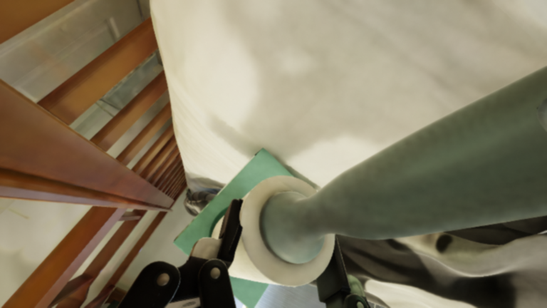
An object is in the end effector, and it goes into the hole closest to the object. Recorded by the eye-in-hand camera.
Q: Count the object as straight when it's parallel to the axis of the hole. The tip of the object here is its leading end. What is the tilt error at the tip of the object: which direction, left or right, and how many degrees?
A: Left, 3°
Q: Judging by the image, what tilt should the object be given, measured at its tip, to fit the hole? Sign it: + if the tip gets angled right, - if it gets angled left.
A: 3°
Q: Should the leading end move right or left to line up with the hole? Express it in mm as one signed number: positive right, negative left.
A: -0.7
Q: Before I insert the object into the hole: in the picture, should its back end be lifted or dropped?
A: Dropped
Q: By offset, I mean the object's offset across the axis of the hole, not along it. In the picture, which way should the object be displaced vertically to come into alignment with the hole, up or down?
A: Up
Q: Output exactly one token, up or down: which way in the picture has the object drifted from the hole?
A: down
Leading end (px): (243, 240)
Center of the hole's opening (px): (240, 234)
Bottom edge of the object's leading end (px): (243, 277)
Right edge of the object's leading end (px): (272, 239)
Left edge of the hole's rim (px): (208, 235)
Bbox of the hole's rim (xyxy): [208, 203, 269, 268]
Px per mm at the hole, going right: 1.0
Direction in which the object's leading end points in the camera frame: [-0.41, 0.44, 0.80]
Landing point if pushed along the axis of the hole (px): (241, 240)
